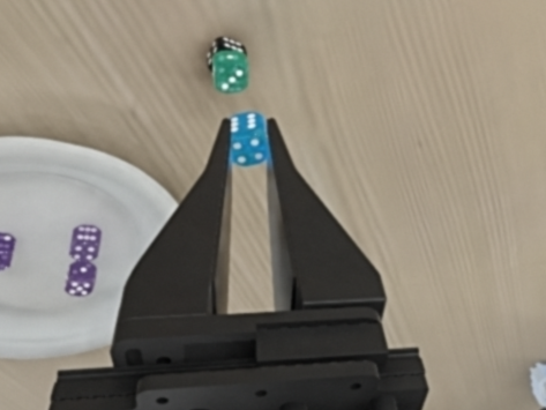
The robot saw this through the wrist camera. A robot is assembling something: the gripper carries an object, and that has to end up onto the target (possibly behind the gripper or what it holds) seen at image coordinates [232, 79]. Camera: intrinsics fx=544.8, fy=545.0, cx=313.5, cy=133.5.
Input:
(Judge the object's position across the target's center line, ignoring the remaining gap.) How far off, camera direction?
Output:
2.1 mm too close to the camera.
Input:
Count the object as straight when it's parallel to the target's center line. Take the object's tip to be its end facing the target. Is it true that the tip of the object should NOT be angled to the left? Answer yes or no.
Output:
no
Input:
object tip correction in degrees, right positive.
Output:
-6
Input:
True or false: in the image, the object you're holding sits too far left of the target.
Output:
False
